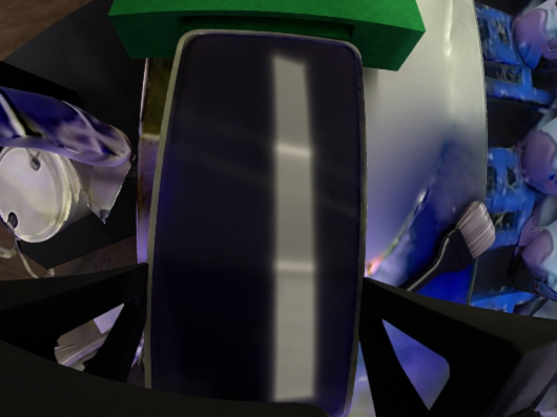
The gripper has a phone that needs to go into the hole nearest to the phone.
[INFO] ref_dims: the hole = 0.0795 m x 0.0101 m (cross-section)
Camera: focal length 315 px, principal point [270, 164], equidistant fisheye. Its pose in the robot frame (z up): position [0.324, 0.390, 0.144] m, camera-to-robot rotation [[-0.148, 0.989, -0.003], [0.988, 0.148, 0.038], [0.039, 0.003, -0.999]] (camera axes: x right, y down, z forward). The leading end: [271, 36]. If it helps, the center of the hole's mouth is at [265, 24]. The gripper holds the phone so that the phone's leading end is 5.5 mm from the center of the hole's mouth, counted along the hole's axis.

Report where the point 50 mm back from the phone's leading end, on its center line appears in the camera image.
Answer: [263, 146]

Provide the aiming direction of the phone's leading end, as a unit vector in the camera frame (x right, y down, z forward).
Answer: [0.06, -0.97, 0.22]

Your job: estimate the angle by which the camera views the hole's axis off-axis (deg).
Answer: 47°

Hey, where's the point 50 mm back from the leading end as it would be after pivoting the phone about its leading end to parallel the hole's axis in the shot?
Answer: [267, 142]

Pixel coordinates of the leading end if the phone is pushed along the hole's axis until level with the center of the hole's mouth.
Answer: [271, 27]

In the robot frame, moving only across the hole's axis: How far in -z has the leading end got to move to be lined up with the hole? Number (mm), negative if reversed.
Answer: -2.0

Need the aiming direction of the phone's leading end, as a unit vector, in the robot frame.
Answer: [-0.97, -0.08, -0.22]

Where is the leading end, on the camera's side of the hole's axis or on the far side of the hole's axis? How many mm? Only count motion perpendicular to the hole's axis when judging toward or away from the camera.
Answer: Far side, 2.2 mm

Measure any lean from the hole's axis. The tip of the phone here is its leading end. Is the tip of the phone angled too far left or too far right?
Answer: Too far right

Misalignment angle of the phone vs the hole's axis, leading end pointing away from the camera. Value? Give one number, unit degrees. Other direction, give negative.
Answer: -5

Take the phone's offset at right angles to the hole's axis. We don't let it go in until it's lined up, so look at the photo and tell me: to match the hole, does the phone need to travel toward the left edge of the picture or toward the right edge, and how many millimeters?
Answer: Toward the left edge, 2.7 mm

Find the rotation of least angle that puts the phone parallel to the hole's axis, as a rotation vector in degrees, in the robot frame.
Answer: [0, -5, 2]

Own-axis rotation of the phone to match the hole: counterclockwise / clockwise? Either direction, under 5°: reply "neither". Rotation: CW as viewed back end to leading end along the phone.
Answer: neither

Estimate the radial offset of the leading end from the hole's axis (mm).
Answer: 3.4 mm
